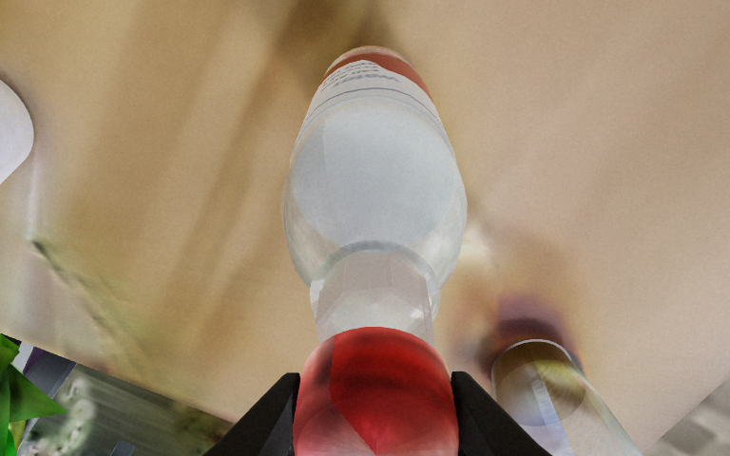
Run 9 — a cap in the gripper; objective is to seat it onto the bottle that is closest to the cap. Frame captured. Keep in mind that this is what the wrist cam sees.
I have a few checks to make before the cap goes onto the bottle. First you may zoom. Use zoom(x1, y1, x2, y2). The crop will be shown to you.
zoom(260, 216, 500, 456)
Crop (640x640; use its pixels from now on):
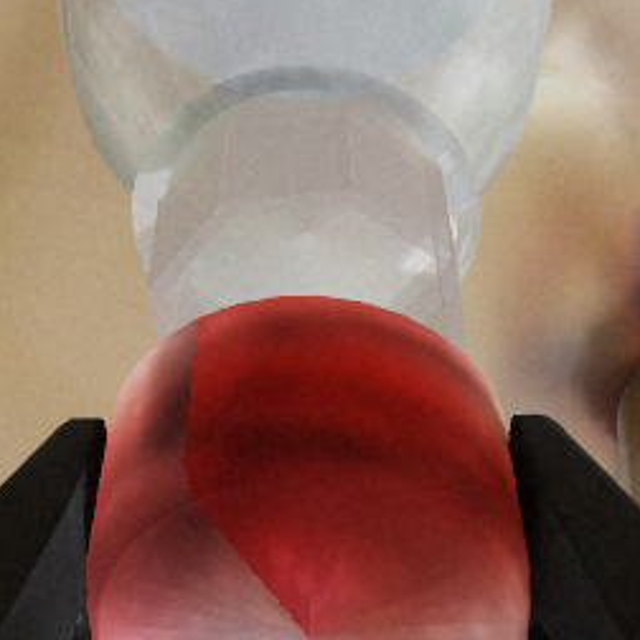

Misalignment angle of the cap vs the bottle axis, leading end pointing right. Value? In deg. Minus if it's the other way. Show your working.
Leading end at (307, 457)
10 mm back along its center line: (309, 555)
If it were straight, that would be at (309, 555)
The difference has a component of 0.4 px left
At about 13.59 px/mm, that's 0.4 / 13.59 = 0.0 mm
Its rear end leans asin(0.0 / 10) = 0° that way
So: 0

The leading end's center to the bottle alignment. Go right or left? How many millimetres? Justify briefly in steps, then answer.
Leading end at (307, 457), bottle at (306, 322)
Gap along the axis ≈ 8.1 mm
Pushed straight on, it lands at (306, 389)
Its miss has a component of 1.9 px left
Scale that way ≈ 11.96 px/mm
Offset = 1.9 / 11.96 = 0.2 mm
So: right, 0.2 mm

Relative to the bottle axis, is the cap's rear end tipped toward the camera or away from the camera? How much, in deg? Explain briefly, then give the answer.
Leading end at (307, 457)
10 mm back along its center line: (309, 555)
If it were straight, that would be at (309, 555)
The difference has a component of 0.7 px away from the camera
At about 9.83 px/mm, that's 0.7 / 9.83 = 0.1 mm
Its rear end leans asin(0.1 / 10) = 1° that way, so its leading end points toward the camera
So: away, 1°

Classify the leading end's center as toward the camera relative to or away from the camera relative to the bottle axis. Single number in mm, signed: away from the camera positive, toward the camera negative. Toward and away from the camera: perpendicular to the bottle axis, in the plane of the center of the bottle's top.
7.1
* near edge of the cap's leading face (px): (304, 294)
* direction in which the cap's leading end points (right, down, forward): [0.01, -0.46, 0.89]
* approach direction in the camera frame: [0.00, -0.45, 0.89]
